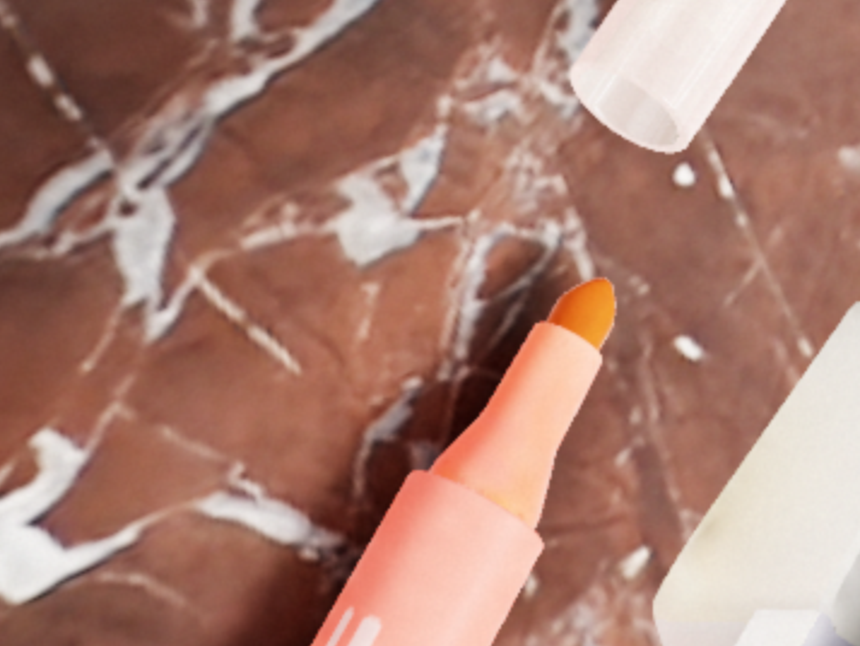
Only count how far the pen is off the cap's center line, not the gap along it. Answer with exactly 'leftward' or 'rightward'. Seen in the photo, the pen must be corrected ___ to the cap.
leftward
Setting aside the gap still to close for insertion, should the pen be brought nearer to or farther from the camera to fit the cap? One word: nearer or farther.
nearer
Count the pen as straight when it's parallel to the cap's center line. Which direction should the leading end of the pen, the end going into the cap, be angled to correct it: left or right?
right
